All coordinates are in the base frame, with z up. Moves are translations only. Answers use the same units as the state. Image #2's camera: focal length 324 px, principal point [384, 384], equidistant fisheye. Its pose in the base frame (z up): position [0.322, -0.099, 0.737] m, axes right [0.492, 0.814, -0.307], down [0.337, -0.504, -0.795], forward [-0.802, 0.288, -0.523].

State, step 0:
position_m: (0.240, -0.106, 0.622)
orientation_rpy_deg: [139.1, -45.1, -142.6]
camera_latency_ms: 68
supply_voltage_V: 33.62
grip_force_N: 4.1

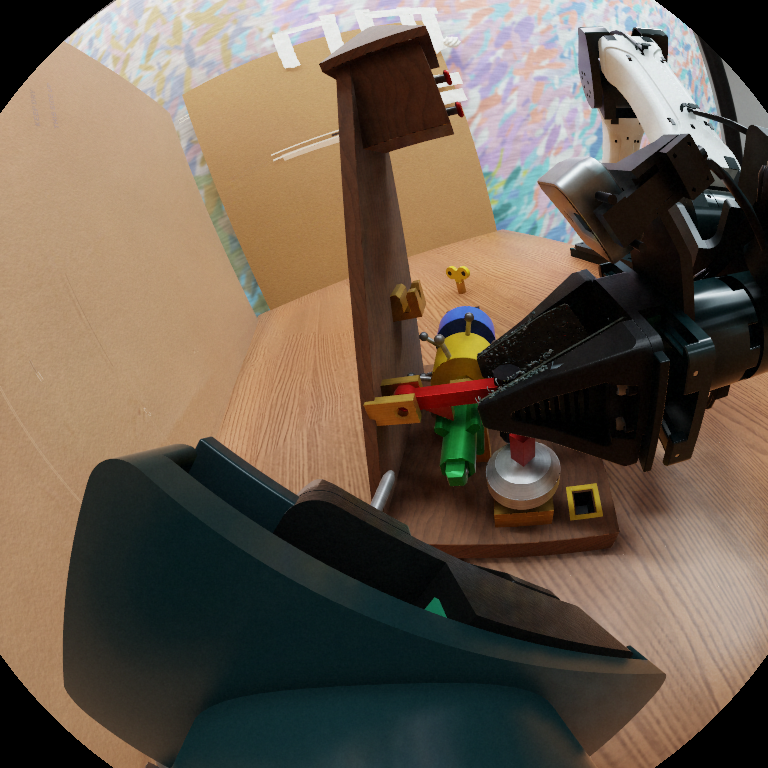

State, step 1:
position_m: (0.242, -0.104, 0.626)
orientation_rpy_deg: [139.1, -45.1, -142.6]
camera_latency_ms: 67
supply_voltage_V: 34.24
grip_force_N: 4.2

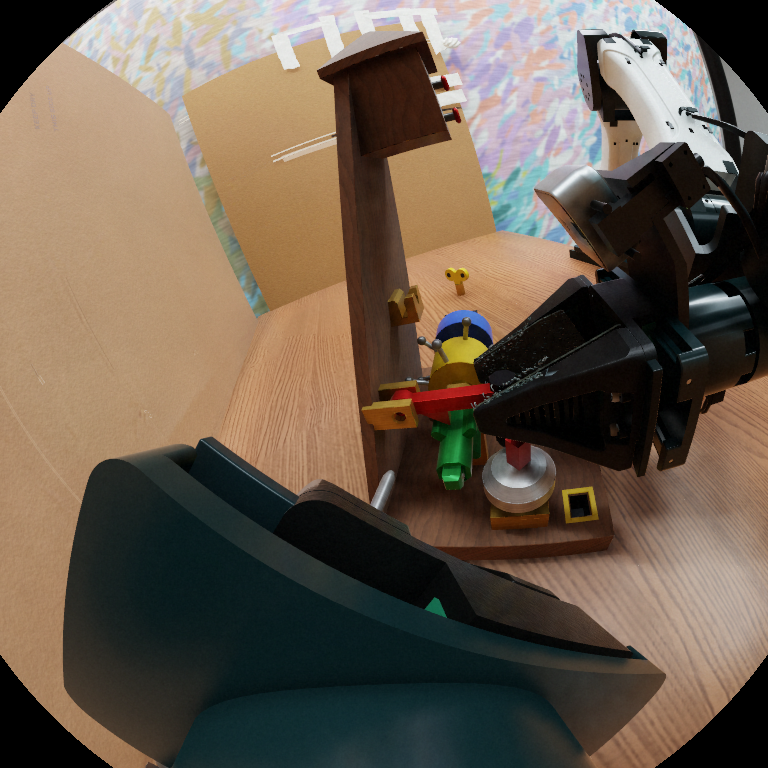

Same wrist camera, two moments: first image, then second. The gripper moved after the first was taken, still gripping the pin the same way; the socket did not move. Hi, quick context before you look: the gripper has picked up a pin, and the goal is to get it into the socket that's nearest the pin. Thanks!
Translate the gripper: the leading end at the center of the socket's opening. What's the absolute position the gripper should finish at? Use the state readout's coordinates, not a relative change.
(0.217, -0.082, 0.631)

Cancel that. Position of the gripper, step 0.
(0.240, -0.106, 0.622)

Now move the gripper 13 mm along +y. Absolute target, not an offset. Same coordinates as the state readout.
(0.242, -0.091, 0.626)
